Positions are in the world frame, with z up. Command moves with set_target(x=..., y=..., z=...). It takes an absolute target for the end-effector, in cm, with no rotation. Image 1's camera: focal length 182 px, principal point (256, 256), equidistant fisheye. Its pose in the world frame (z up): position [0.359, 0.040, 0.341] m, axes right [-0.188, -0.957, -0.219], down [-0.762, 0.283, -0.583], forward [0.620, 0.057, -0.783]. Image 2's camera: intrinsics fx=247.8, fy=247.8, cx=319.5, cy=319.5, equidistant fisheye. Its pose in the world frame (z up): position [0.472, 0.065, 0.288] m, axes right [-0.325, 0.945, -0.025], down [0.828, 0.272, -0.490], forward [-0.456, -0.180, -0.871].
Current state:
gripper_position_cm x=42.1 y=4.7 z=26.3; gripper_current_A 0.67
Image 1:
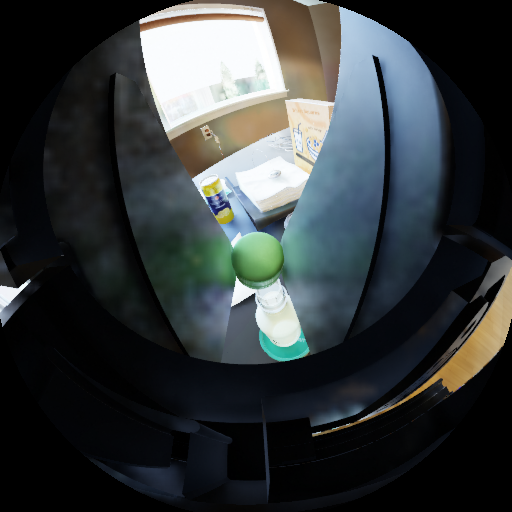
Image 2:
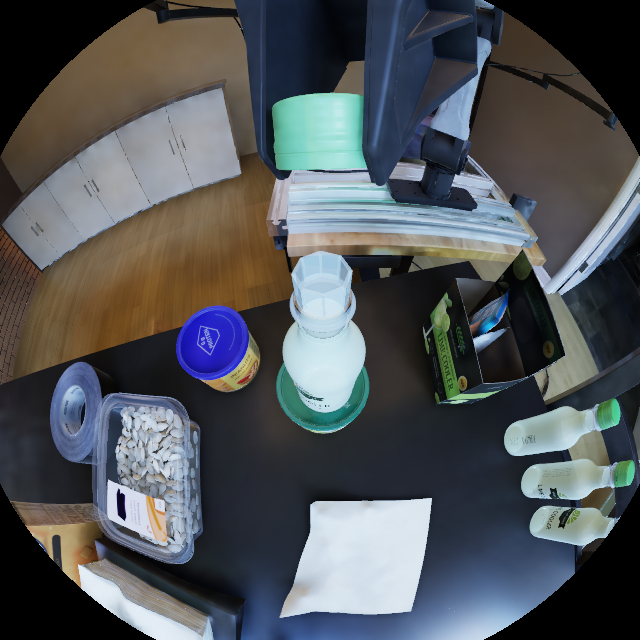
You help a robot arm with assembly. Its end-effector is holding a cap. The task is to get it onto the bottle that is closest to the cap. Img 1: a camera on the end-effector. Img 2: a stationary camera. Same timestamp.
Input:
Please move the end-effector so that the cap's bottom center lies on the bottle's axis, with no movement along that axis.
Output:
set_target(x=42.7, y=4.7, z=26.3)

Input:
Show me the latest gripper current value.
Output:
0.67 A
